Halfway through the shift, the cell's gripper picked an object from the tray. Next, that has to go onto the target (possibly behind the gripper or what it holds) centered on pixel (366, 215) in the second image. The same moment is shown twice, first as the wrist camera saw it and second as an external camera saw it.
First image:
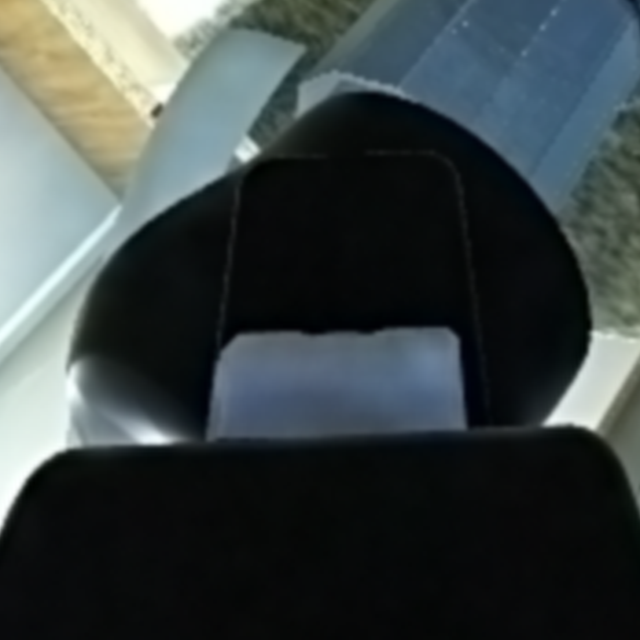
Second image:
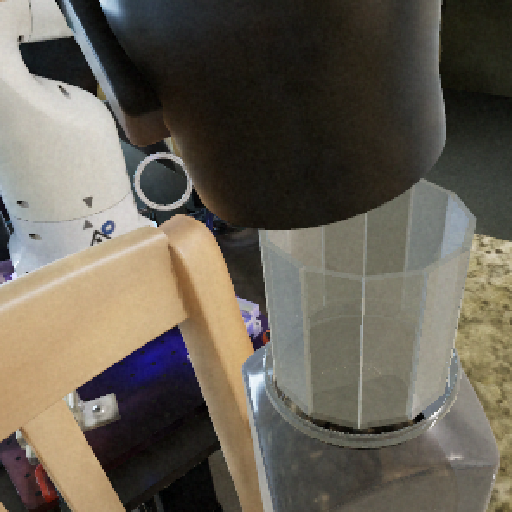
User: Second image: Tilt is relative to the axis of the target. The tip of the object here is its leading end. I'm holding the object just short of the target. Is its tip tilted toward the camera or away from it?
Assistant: Away from the camera.
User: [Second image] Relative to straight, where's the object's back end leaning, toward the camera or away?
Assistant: It's leaning toward the camera.
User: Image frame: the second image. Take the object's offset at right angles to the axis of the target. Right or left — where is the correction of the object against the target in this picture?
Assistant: Right
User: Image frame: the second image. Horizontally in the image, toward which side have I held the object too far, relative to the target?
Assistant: The left.
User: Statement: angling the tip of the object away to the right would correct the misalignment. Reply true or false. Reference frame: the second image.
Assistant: false
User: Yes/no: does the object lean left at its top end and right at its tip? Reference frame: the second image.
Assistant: yes
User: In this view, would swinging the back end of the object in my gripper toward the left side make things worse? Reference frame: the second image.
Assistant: Yes
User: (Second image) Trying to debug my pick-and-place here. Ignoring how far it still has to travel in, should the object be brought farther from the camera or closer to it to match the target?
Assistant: Closer
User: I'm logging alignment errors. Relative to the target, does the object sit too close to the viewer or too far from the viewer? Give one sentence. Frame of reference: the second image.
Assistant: It sits too far from the viewer.
